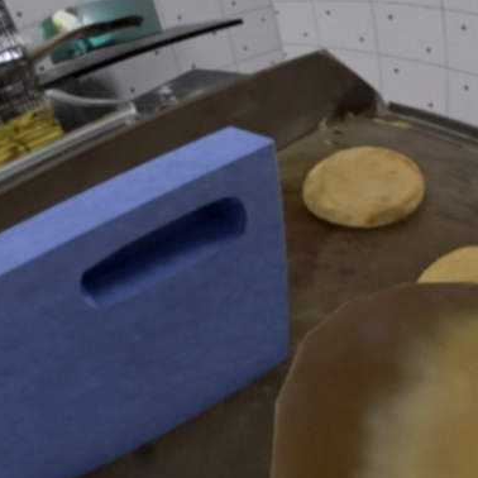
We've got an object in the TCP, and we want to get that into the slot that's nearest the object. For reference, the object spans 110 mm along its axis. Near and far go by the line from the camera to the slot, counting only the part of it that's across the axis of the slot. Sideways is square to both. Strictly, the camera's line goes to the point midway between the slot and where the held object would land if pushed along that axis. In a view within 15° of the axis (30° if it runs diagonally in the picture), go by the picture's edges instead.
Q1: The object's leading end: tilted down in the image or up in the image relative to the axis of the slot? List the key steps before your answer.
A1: Leading end at [324, 328]
20 mm back along its center line: [444, 415]
If it were straight, that would be at [435, 428]
The difference has a component of 15.1 px up in the image
At about 9.36 px/mm, that's 15.1 / 9.36 = 1.6 mm
Its rear end leans asin(1.6 / 20) = 5° that way, so its leading end points down in the image
So: Down
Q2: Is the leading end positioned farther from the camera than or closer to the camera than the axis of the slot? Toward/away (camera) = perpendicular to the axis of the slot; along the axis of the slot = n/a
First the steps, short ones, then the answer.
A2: Leading end at [324, 328], slot at [170, 250]
Gap along the axis ≈ 47.7 mm
Pushed straight in, it lands at [159, 204]
Its miss has a component of 36.4 px closer to the camera
Scale that way ≈ 3.59 px/mm
Offset = 36.4 / 3.59 = 10.1 mm
So: Closer
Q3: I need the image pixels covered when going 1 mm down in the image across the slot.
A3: 4.3
